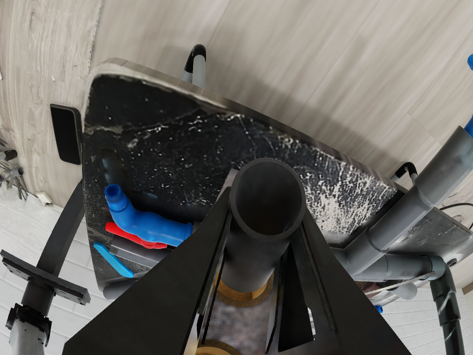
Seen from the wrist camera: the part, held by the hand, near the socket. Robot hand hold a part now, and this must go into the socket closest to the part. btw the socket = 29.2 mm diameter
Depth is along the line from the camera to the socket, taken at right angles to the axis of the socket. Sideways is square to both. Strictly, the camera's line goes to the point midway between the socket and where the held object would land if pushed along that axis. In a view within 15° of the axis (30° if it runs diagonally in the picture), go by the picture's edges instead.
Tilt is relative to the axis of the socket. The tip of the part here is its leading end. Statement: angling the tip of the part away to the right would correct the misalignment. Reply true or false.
false
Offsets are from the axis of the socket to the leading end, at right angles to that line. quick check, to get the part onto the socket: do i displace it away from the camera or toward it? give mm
toward the camera, 1.8 mm
